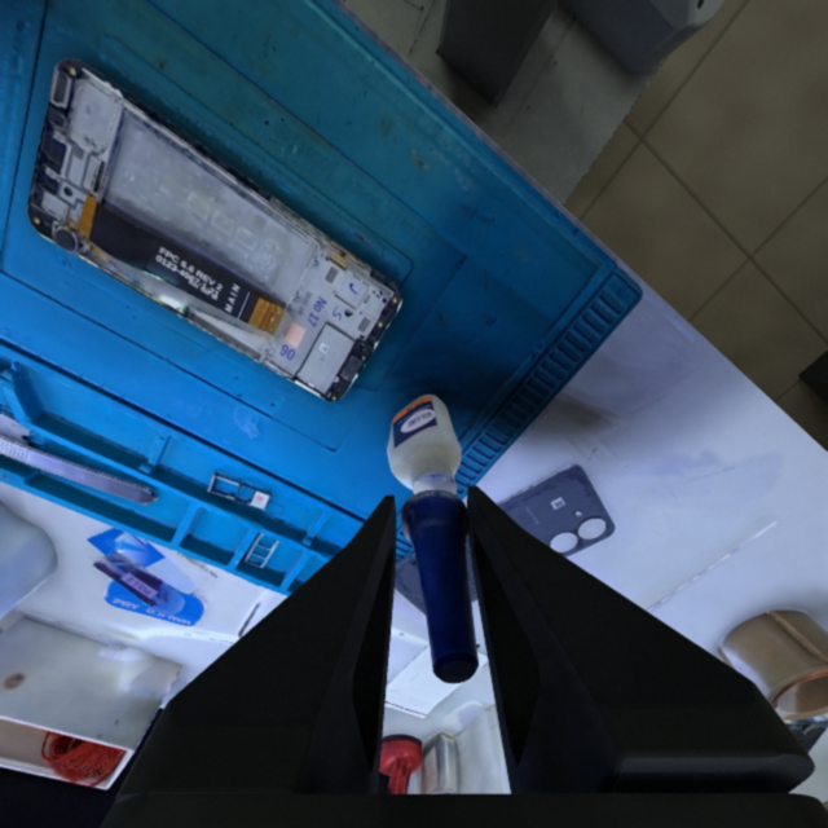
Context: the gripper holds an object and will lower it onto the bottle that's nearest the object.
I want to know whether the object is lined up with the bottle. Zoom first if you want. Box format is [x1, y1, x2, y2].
[260, 410, 570, 720]
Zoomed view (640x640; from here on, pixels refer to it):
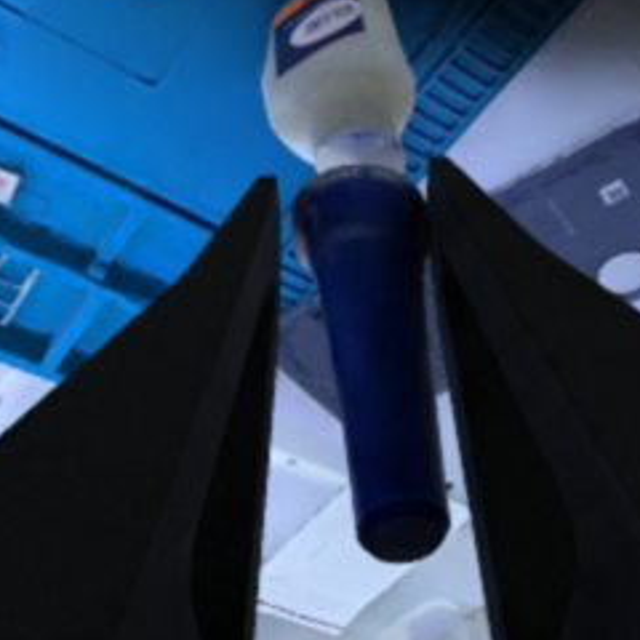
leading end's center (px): (358, 214)
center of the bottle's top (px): (360, 164)
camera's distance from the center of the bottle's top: 13.6 cm
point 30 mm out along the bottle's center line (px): (377, 282)
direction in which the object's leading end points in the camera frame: [-0.05, -0.40, 0.91]
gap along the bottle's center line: 19.5 mm
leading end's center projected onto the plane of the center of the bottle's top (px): (349, 145)
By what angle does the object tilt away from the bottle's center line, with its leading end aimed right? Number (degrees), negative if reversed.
-1
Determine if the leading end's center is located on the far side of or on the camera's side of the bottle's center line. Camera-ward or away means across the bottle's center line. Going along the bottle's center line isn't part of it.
camera's side
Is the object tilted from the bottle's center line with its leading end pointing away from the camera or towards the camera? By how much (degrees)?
0°
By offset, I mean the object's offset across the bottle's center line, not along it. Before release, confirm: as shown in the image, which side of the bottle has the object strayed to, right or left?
Left
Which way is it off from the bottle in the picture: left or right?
Left
